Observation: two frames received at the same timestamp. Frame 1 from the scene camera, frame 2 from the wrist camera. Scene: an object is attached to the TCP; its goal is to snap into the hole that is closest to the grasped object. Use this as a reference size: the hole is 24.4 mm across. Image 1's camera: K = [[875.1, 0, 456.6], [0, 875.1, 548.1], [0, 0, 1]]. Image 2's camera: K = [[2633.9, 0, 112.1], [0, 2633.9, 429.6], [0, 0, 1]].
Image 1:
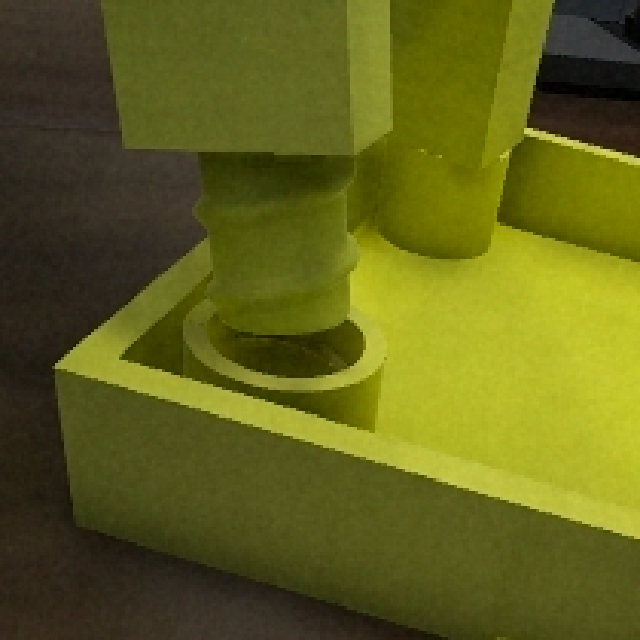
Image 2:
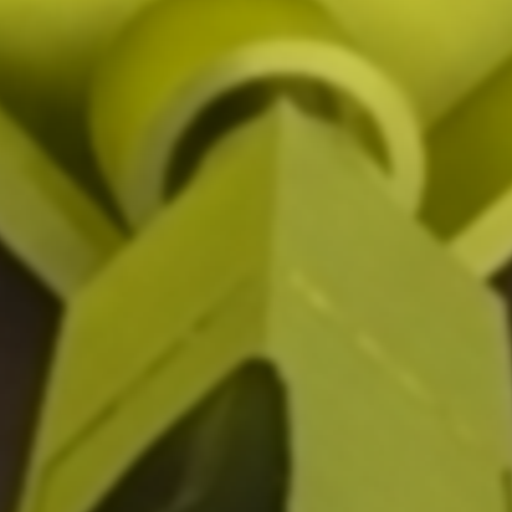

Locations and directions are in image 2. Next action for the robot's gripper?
Tilt the object's tail end 15° to the right, pivoting on its leading end. Move the object 0.7 mm toward the top of the picture. Then guide it straight in.
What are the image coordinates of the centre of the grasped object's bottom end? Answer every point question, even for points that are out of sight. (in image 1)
[285, 315]
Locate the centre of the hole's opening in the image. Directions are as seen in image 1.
[287, 334]
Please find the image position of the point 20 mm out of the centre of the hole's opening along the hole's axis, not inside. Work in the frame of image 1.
[295, 212]
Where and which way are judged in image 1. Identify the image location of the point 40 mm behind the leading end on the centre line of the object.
[259, 16]
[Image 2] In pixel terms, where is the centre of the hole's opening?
[278, 184]
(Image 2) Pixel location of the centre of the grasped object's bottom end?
[287, 203]
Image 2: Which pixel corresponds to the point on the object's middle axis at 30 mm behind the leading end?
[281, 322]
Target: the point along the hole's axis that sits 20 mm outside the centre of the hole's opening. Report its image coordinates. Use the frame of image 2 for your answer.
[324, 254]
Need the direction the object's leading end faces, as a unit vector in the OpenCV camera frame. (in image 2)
[0.08, -0.45, 0.89]
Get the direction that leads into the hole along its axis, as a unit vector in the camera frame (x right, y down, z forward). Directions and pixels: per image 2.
[-0.17, -0.43, 0.89]
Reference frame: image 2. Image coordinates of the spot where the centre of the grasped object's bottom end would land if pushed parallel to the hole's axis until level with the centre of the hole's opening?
[279, 191]
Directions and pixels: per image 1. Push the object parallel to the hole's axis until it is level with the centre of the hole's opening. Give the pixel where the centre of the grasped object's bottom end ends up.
[284, 336]
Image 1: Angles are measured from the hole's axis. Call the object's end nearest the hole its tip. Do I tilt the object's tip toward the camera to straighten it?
No.
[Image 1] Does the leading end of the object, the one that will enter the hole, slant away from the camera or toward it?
toward
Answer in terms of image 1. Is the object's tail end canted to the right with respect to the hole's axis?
no
